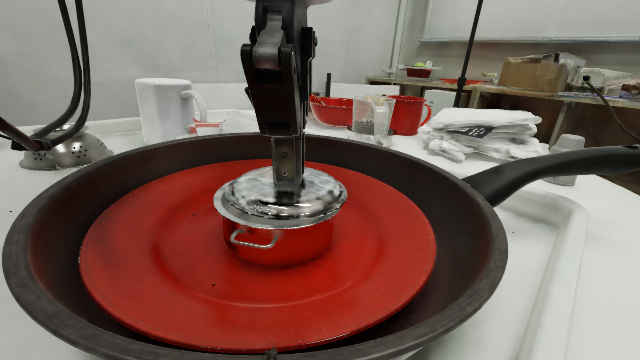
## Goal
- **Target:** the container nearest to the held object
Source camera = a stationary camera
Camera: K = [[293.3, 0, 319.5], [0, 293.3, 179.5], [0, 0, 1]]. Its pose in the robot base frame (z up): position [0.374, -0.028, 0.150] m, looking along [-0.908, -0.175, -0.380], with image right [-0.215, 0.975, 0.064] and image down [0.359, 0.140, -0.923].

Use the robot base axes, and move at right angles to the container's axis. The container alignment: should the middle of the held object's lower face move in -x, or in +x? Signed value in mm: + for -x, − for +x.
-7.4
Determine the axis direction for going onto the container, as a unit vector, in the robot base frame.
[0.00, 0.00, -1.00]
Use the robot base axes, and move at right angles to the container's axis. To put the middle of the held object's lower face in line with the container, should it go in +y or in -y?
-y
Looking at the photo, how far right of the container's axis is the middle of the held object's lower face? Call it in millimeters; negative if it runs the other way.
6.0
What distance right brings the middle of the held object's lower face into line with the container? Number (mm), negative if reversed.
-6.0
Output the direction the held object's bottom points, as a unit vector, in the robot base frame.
[0.00, 0.00, -1.00]
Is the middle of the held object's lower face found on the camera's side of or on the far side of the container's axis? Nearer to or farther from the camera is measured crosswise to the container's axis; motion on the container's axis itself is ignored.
Far side
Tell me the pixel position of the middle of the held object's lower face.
(287, 190)
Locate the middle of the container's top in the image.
(280, 194)
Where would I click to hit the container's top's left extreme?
(214, 194)
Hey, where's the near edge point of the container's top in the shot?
(278, 229)
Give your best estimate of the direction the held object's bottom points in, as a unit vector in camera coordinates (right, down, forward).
[-0.06, 0.92, 0.38]
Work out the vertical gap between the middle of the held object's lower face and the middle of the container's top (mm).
1.4 mm
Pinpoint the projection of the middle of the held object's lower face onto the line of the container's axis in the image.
(280, 193)
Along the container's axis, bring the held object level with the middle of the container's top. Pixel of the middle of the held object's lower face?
(287, 191)
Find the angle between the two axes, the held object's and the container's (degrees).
0 degrees
